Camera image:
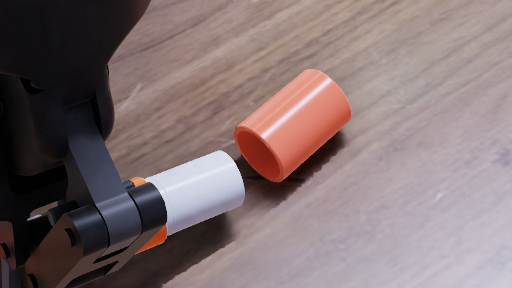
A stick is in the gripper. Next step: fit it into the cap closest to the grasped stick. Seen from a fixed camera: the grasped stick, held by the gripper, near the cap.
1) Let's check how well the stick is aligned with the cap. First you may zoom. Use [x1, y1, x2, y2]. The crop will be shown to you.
[130, 108, 310, 288]
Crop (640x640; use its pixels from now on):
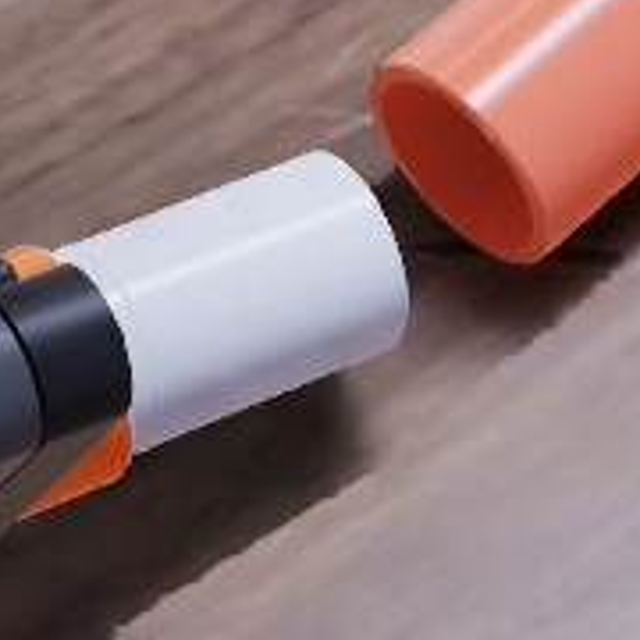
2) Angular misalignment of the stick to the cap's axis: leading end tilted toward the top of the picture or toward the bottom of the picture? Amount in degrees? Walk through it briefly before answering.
Leading end at [352, 249]
20 mm back along its center line: [175, 320]
If it were straight, that would be at [204, 376]
The difference has a component of 61.6 px toward the top of the picture
At about 10.44 px/mm, that's 61.6 / 10.44 = 5.9 mm
Its back end leans asin(5.9 / 20) = 17° that way, so its leading end points toward the bottom of the picture
Answer: 17° down
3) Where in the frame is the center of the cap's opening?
[456, 166]
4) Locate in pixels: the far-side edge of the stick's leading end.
[316, 277]
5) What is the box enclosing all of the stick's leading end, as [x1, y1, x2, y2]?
[296, 150, 409, 349]
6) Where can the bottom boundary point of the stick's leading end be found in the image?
[396, 345]
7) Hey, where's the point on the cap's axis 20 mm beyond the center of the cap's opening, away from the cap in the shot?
[313, 289]
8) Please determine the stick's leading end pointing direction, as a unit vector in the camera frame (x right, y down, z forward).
[0.84, -0.33, 0.44]
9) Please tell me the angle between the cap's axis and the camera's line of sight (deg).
67
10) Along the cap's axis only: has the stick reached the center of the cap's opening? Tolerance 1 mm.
No
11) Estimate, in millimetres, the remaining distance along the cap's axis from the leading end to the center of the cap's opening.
15.3 mm
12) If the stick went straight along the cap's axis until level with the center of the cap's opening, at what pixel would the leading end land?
[462, 155]
